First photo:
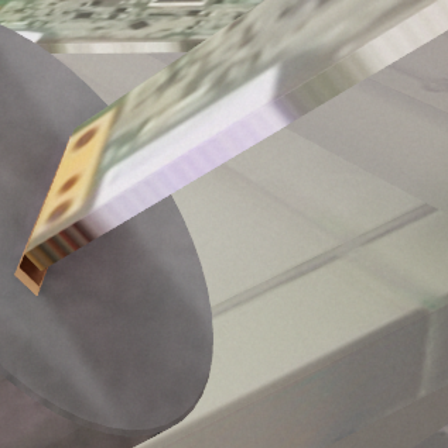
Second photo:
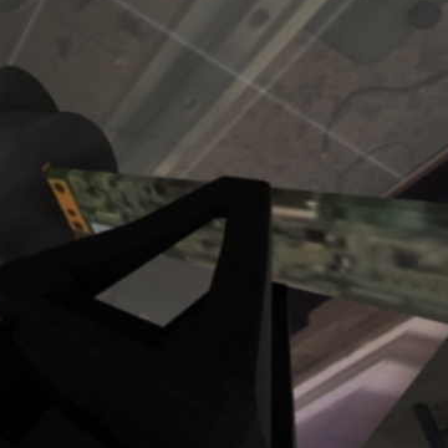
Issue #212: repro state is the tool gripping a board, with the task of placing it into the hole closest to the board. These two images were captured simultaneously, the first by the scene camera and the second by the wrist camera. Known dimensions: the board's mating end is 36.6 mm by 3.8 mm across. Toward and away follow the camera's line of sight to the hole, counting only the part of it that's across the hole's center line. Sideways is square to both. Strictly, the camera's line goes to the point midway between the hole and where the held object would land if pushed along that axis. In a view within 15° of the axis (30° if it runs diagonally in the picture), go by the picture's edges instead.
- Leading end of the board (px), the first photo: (57, 196)
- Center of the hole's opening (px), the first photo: (55, 210)
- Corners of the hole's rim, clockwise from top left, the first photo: (69, 142), (86, 160), (39, 286), (18, 267)
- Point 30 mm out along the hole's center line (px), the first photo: (197, 108)
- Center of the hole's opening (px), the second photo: (63, 202)
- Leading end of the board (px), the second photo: (62, 202)
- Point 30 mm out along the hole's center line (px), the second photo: (117, 214)
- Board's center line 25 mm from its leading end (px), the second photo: (108, 210)
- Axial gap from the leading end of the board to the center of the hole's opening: 1.3 mm
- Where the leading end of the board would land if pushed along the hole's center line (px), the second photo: (60, 202)
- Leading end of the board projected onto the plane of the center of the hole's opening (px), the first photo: (51, 200)

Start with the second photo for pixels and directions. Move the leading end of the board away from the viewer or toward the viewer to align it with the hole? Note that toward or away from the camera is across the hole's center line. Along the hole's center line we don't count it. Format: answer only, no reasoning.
Away

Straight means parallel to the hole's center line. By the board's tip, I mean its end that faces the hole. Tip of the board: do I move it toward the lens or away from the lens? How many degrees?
Away from the lens, 2°

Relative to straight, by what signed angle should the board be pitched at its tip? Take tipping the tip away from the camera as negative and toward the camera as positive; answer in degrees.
-2°

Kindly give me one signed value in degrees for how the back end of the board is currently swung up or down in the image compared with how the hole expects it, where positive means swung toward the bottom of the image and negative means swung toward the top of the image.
-2°

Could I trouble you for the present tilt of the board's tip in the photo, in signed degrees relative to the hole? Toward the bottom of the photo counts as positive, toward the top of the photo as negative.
+2°

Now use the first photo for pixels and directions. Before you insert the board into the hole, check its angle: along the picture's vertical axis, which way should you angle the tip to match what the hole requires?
Down

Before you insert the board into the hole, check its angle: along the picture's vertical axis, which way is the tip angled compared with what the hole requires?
Up
